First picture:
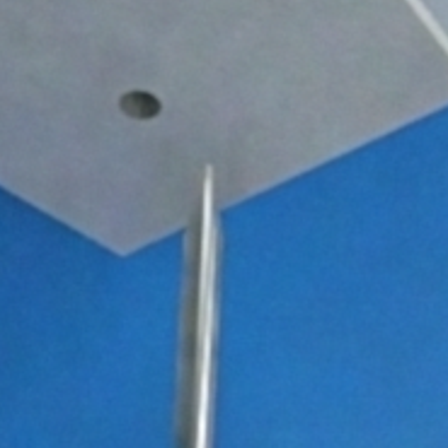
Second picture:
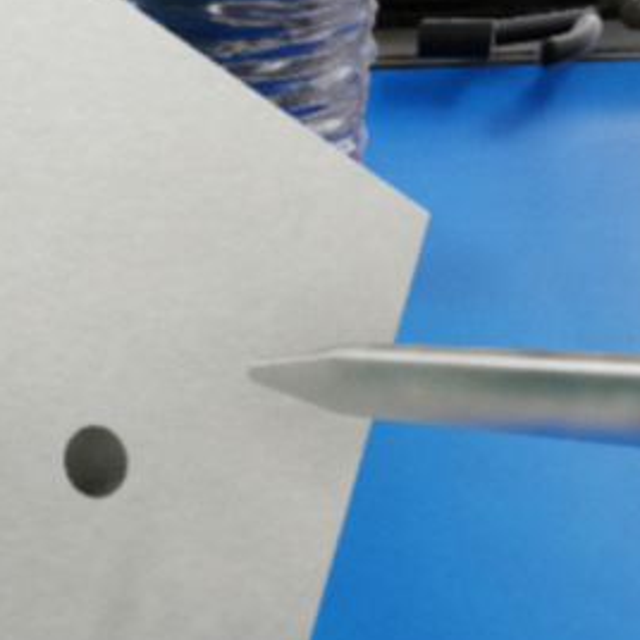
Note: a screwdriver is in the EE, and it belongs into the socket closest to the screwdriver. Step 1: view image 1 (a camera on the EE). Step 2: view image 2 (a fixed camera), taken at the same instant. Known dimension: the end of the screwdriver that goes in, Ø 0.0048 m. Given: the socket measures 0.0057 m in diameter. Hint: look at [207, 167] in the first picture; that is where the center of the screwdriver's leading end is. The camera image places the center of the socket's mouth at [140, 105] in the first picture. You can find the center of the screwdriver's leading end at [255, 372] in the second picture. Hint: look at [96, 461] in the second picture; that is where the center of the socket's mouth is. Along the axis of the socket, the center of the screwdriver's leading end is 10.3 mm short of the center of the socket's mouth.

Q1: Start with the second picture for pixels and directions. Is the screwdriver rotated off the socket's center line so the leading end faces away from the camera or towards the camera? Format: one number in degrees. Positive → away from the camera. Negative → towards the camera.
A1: -2
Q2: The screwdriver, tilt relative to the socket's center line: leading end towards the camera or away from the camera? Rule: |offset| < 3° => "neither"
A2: neither
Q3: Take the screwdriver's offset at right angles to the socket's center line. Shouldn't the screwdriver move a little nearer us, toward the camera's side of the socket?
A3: Yes
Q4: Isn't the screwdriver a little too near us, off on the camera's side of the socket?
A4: No
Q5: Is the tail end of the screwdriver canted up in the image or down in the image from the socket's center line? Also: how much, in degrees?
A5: down, 12°
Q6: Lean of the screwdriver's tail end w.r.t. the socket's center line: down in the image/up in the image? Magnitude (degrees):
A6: down, 12°
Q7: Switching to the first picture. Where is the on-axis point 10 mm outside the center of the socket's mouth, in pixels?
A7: [135, 172]
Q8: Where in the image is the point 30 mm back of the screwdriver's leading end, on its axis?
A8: [193, 402]
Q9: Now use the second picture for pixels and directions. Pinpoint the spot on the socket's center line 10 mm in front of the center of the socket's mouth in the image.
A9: [170, 449]
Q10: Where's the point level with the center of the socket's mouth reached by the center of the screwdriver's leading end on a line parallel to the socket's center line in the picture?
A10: [174, 392]
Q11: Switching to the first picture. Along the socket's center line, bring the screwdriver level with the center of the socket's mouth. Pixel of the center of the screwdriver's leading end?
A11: [210, 97]
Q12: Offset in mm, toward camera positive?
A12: 2.5 mm
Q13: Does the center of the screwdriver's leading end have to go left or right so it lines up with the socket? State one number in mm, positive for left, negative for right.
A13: +9.0
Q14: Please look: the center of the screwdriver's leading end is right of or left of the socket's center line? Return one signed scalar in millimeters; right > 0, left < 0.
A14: +9.0
